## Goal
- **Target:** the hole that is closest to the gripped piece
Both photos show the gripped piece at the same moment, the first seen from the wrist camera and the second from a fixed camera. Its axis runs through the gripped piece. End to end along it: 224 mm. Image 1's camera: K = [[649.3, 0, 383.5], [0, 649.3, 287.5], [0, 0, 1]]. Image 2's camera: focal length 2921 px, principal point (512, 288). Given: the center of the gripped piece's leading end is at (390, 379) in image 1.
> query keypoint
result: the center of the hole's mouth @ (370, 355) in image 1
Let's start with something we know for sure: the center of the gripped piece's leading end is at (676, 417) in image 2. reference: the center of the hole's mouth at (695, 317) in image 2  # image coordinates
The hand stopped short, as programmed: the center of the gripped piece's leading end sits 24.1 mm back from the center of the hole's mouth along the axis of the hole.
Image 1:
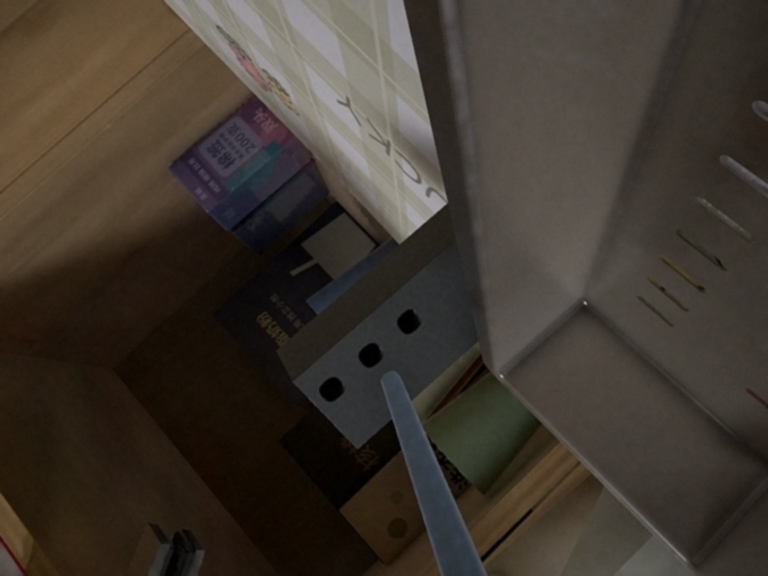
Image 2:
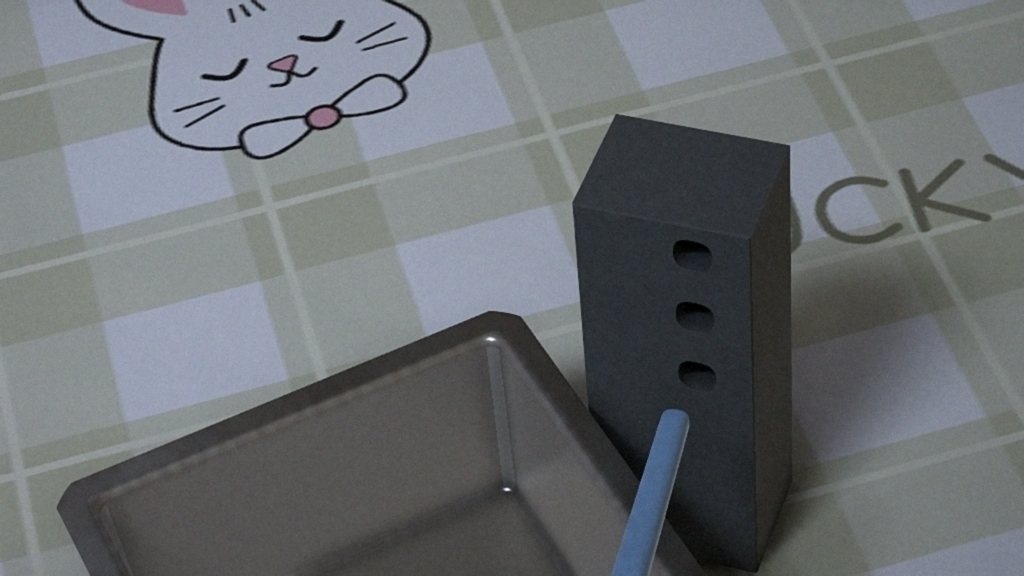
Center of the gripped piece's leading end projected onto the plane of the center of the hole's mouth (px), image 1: (362, 346)
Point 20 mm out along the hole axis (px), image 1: (394, 382)
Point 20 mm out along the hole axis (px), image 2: (660, 396)
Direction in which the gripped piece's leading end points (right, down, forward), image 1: [-0.14, -0.27, 0.95]
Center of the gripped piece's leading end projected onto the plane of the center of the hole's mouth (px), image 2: (717, 320)
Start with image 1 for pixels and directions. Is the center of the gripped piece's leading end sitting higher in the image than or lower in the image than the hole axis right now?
Higher
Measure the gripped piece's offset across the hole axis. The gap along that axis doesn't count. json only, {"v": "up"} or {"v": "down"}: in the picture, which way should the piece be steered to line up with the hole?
{"v": "down"}
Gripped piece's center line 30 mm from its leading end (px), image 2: (643, 530)
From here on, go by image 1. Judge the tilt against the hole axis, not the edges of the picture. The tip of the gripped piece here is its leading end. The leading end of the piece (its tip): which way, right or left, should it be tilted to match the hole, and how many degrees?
Left, 12°
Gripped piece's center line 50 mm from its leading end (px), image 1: (431, 488)
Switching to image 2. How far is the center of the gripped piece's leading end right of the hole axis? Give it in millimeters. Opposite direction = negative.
3.9
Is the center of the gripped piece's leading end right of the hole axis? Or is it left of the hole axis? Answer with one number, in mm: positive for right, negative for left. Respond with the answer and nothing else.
3.9
